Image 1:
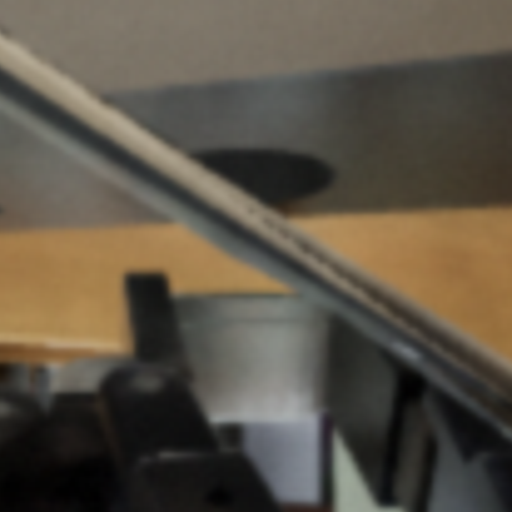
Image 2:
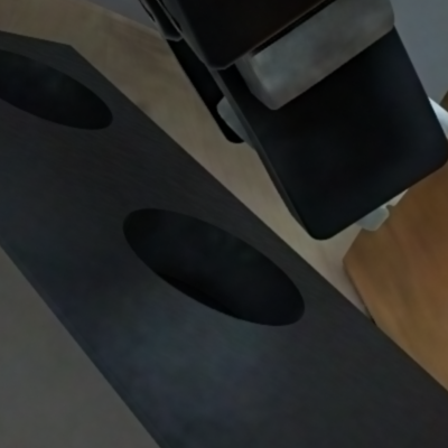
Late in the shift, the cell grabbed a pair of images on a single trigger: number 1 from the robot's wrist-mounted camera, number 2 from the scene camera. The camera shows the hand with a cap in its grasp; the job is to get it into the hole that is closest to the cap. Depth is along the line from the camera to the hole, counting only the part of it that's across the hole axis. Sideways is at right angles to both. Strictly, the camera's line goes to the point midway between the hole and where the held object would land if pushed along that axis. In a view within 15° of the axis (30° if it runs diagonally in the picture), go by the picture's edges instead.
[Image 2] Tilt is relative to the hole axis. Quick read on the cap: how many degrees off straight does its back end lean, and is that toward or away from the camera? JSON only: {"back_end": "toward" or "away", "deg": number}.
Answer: {"back_end": "away", "deg": 9}
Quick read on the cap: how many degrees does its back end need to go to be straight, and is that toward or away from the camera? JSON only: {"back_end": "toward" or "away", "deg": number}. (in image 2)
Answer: {"back_end": "toward", "deg": 9}
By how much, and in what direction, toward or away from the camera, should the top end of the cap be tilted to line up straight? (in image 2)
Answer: 9° toward the camera
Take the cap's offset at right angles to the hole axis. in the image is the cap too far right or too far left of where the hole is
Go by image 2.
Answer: too far right
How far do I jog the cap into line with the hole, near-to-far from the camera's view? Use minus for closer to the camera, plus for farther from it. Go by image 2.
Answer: -3.5 mm
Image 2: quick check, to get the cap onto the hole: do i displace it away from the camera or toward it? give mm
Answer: toward the camera, 3.5 mm
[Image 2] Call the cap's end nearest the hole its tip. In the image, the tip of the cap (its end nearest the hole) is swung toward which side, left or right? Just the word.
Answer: left
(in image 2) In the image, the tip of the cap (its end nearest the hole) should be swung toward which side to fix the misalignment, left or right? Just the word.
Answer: right
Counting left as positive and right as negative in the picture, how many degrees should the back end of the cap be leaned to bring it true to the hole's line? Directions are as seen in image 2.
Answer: 10°
